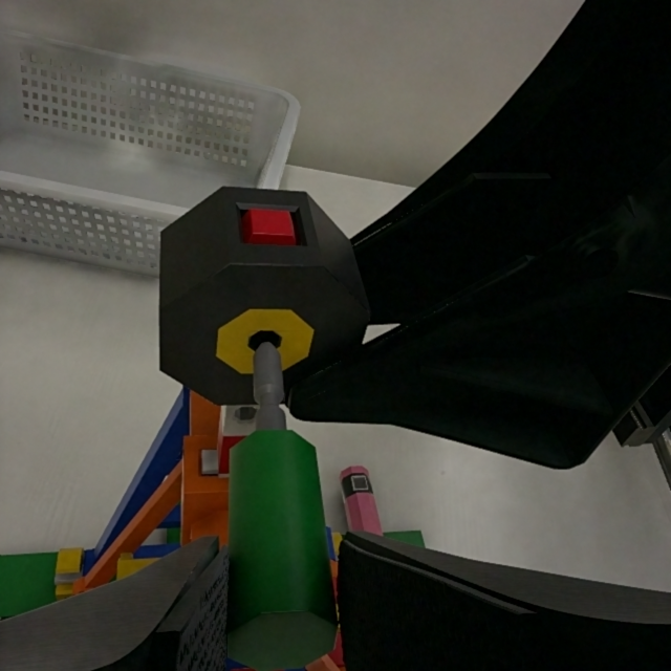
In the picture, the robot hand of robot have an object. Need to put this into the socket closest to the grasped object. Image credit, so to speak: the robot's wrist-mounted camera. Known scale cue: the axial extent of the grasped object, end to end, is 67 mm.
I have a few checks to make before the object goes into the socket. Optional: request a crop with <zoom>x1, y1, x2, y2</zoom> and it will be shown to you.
<zoom>150, 240, 390, 480</zoom>
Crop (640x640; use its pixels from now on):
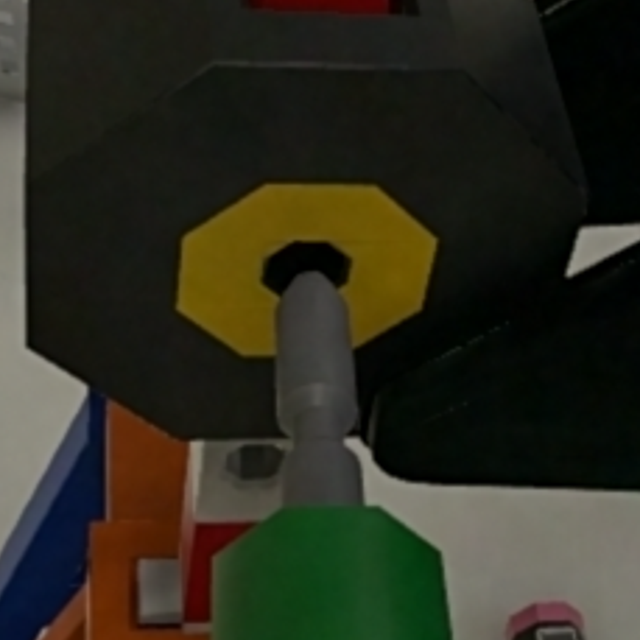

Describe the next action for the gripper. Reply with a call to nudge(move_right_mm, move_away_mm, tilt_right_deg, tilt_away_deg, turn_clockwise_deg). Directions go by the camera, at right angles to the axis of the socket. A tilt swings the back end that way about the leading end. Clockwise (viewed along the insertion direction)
nudge(-0.2, 6.6, 3, 11, 0)

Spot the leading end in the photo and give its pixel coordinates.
(310, 283)

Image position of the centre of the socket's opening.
(306, 273)

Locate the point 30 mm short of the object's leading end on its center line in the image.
(324, 548)

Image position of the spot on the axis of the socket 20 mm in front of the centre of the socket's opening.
(332, 456)

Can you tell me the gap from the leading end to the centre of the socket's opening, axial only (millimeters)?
7.2 mm

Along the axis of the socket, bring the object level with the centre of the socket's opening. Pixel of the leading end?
(301, 221)

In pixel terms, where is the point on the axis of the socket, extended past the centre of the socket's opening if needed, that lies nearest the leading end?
(315, 335)

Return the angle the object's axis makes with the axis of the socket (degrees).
12 deg
